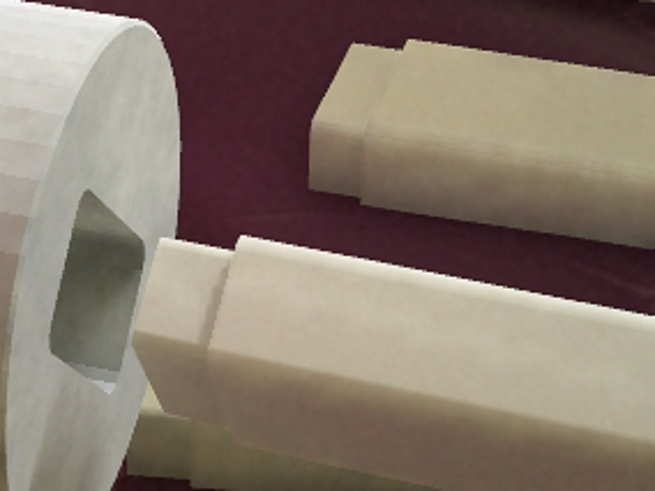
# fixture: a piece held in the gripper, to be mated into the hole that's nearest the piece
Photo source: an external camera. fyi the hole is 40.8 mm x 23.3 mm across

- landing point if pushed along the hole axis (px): (95, 314)
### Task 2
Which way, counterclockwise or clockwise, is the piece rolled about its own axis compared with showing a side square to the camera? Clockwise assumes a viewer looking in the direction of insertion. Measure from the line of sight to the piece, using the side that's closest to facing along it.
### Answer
clockwise
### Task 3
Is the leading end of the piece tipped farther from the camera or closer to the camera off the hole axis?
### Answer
closer
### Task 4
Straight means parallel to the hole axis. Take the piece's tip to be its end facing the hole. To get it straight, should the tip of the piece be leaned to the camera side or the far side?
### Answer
Lean it 2° to the far side.
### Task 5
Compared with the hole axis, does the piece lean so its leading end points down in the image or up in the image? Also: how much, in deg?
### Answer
up, 1°
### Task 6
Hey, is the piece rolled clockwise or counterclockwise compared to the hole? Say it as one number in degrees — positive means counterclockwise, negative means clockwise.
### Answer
-9
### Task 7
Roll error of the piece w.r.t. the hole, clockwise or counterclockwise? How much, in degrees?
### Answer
clockwise, 9°
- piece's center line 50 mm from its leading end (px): (514, 400)
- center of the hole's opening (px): (99, 294)
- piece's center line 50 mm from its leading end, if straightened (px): (514, 393)
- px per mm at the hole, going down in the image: 7.1
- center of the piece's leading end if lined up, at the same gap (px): (167, 307)
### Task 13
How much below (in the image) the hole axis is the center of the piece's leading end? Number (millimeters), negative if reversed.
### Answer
2.9
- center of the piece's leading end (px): (163, 327)
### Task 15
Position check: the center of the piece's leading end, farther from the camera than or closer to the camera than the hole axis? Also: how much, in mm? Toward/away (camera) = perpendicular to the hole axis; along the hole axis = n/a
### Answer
closer, 0.3 mm
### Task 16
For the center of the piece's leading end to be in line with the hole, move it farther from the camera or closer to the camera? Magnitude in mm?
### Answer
farther, 0.3 mm
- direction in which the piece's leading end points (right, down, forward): [-0.95, -0.19, 0.26]
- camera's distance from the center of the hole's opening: 42.1 cm
